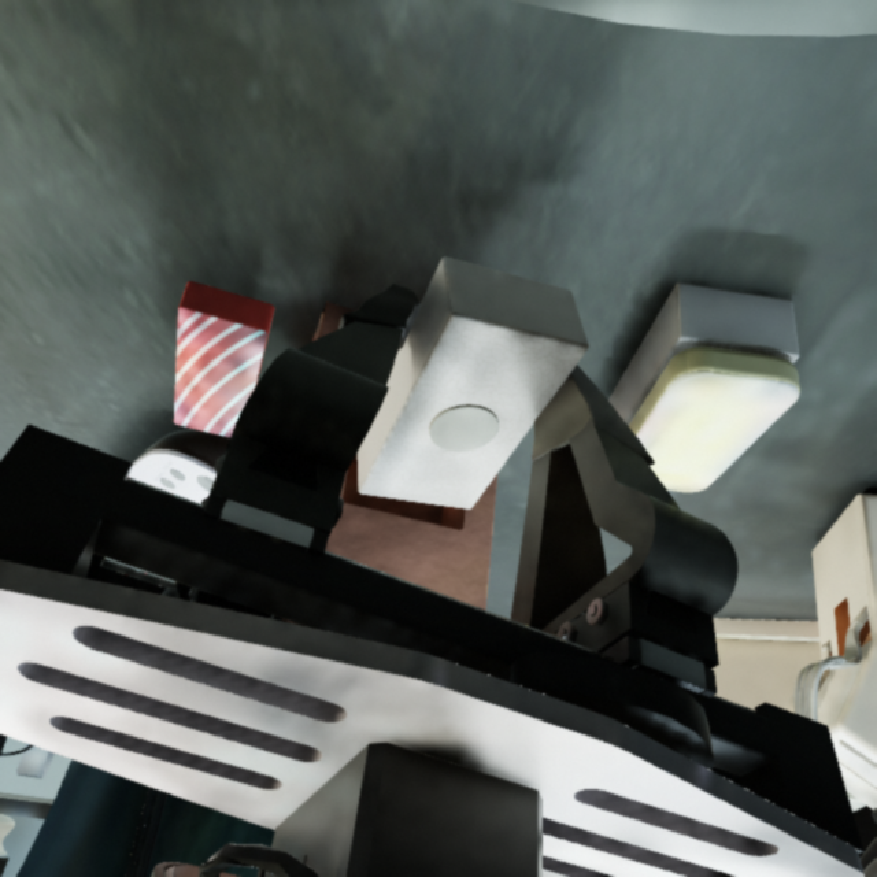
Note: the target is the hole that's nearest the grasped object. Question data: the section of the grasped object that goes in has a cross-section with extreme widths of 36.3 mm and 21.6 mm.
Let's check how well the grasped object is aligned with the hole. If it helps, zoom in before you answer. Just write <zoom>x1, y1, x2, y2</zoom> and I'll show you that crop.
<zoom>210, 250, 550, 590</zoom>
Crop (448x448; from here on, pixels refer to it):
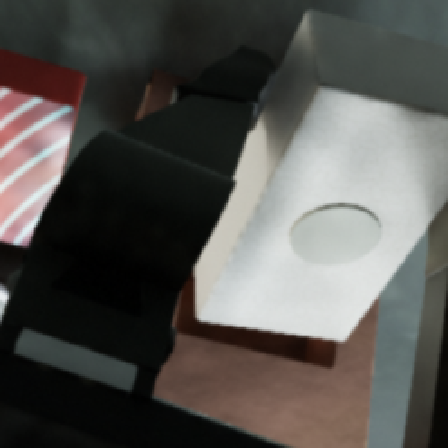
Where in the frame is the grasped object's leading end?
(268,295)
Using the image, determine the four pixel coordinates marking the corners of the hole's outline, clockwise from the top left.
(192,237), (343,277), (334,369), (174,331)
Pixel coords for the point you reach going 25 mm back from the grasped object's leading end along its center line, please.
(308,228)
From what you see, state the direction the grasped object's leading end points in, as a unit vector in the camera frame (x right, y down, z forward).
[-0.37, 0.61, 0.70]
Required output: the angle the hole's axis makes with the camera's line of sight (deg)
28 degrees
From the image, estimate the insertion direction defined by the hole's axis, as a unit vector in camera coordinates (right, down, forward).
[-0.33, 0.41, 0.85]
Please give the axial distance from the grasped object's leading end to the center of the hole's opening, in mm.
9.1 mm
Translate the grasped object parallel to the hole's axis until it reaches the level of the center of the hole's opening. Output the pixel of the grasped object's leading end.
(257,309)
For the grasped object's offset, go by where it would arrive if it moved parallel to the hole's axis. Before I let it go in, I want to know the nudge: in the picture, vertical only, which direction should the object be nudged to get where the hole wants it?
Up
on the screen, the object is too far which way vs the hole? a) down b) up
a
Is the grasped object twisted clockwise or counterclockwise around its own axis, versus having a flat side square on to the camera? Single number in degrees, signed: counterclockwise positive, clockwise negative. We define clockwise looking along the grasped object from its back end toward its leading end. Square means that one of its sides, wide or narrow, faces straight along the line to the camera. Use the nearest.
28
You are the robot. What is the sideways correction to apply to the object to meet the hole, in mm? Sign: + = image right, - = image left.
+1.4 mm
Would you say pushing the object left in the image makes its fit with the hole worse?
Yes
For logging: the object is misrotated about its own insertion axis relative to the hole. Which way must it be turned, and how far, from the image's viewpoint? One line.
clockwise 7 degrees
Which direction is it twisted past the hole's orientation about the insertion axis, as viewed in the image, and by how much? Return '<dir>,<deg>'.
counterclockwise,7
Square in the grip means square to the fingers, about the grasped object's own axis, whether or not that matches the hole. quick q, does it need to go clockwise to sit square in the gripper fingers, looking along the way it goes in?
yes
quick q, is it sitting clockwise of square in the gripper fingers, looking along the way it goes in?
no
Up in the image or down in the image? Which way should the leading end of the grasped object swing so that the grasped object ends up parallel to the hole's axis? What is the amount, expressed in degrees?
up, 14 degrees
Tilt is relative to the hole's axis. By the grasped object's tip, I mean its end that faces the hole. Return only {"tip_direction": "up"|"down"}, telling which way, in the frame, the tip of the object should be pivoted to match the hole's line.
{"tip_direction": "up"}
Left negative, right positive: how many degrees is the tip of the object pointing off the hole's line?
-3°
